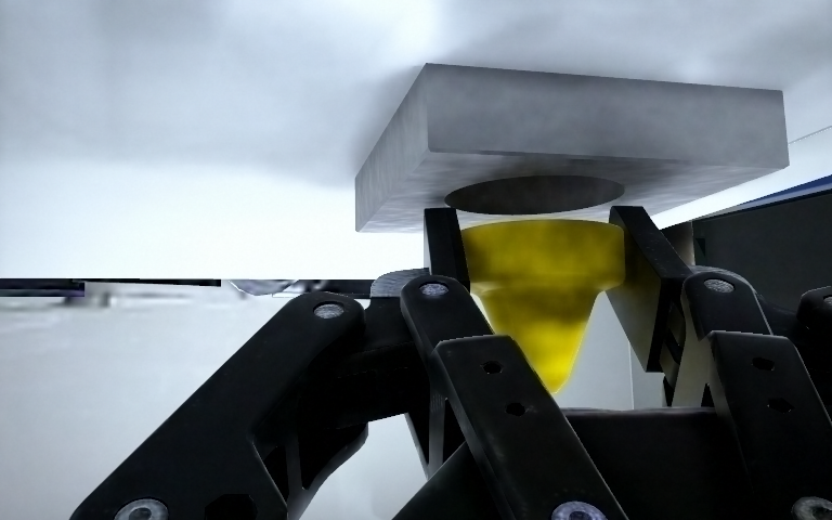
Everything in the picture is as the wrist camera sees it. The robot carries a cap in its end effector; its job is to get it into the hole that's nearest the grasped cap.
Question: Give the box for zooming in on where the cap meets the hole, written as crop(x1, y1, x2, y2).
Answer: crop(430, 120, 720, 410)
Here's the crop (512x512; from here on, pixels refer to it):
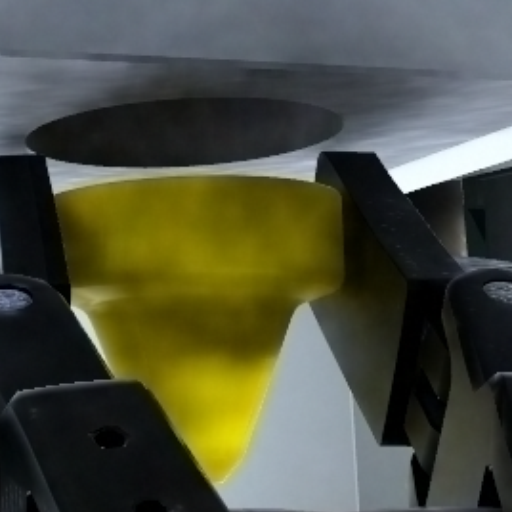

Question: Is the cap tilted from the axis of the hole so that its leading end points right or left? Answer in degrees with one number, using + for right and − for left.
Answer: 1

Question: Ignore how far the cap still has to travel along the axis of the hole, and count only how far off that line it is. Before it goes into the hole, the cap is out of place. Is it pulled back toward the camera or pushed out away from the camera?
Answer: Pushed out

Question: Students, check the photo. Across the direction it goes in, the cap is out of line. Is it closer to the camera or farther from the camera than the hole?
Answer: Farther
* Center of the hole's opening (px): (181, 136)
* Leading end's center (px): (186, 202)
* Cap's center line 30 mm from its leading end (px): (193, 440)
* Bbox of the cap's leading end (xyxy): [36, 174, 341, 225]

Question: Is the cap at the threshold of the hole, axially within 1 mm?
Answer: No
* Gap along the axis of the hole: 8.2 mm
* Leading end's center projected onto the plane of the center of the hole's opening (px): (183, 140)
